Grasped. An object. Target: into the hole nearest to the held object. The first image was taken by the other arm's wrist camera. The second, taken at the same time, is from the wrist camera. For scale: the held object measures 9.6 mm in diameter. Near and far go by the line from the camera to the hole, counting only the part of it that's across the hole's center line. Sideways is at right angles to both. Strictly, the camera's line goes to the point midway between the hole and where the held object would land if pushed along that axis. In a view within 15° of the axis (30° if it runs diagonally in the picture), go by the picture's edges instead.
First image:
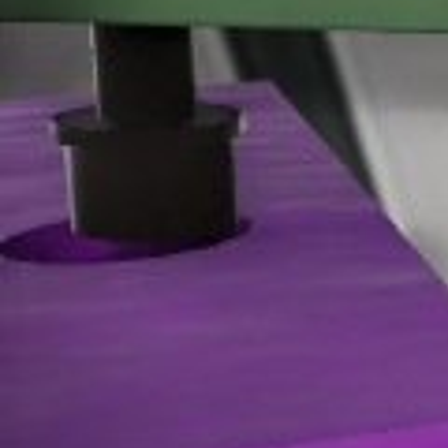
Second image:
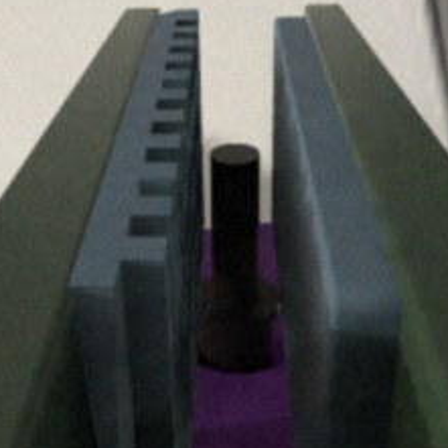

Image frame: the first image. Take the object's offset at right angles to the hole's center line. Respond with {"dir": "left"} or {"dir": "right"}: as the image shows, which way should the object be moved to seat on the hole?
{"dir": "left"}
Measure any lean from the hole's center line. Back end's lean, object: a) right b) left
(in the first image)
a
